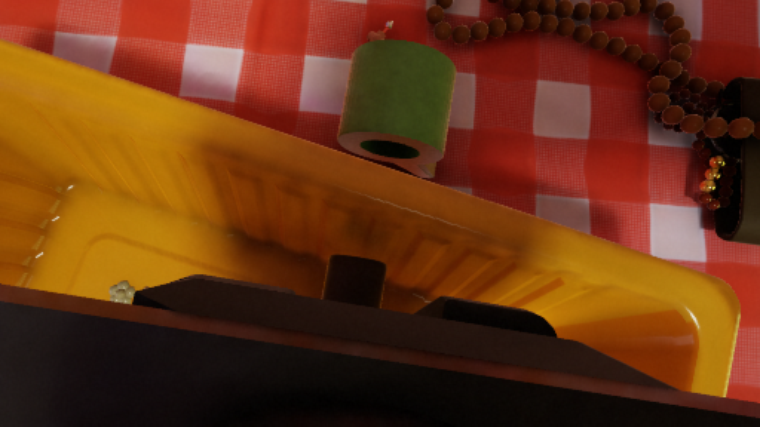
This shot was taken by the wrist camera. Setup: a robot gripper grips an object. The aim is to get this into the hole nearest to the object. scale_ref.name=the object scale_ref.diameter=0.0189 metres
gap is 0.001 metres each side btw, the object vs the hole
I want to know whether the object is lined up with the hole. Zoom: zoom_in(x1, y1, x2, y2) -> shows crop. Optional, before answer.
zoom_in(230, 120, 500, 390)
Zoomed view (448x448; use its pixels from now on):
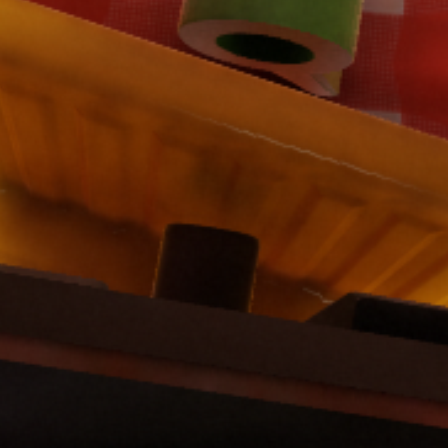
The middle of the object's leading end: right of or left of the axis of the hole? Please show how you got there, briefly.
Leading end at x=213, y=229, hole at x=264, y=49
Gap along the axis ≈ 38.6 mm
Pushed straight in, it lands at x=245, y=38
Its miss has a component of 20.7 px left
Scale that way ≈ 4.9 px/mm
Offset = 20.7 / 4.9 = 4.2 mm
Answer: Left
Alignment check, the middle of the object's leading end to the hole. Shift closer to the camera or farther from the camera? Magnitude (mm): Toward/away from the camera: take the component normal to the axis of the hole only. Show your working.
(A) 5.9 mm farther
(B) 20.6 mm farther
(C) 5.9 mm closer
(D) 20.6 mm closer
Leading end at x=213, y=229, hole at x=264, y=49
Gap along the axis ≈ 38.6 mm
Pushed straight in, it lands at x=245, y=38
Its miss has a component of 7.7 px closer to the camera
Scale that way ≈ 1.31 px/mm
Offset = 7.7 / 1.31 = 5.9 mm
Answer: A
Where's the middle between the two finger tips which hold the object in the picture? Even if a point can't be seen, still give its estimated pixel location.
x=182, y=406
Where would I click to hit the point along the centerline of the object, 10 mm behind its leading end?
x=204, y=281
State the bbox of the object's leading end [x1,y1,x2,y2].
[165, 221, 261, 238]
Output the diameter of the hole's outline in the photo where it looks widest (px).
101 px
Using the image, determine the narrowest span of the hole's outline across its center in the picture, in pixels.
27 px
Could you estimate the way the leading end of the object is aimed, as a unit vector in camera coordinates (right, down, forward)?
[0.16, -0.97, 0.17]
